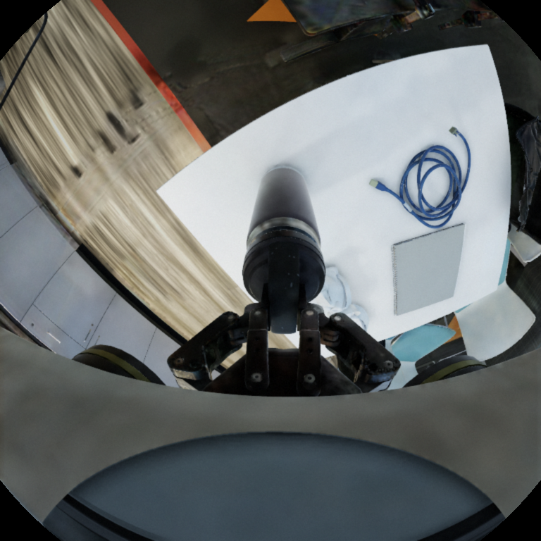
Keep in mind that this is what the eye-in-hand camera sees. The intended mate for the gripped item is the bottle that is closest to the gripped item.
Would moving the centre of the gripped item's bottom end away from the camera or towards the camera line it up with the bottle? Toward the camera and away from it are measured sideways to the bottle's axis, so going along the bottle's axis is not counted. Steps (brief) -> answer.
Leading end at [284, 259], bottle at [283, 257]
Gap along the axis ≈ 16.1 mm
Pushed straight in, it lands at [283, 249]
Its miss has a component of 7.4 px towards the camera
Scale that way ≈ 0.76 px/mm
Offset = 7.4 / 0.76 = 9.7 mm
Answer: away
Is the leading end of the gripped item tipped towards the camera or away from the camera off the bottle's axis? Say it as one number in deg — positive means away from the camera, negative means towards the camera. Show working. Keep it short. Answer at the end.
If it were straight, the gripped item would be seen about 38° from end-on
It's seen about 38° from end-on
Its rear end leans 38 - 38 = 0°
Answer: 0
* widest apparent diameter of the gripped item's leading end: 69 px
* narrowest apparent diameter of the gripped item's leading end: 55 px
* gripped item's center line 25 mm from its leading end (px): [283, 276]
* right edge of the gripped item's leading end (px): [318, 259]
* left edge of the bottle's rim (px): [251, 257]
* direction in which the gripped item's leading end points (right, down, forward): [0.05, -0.65, 0.75]
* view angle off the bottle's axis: 38°
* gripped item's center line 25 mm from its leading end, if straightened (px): [284, 276]
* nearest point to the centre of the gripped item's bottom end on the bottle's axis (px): [283, 266]
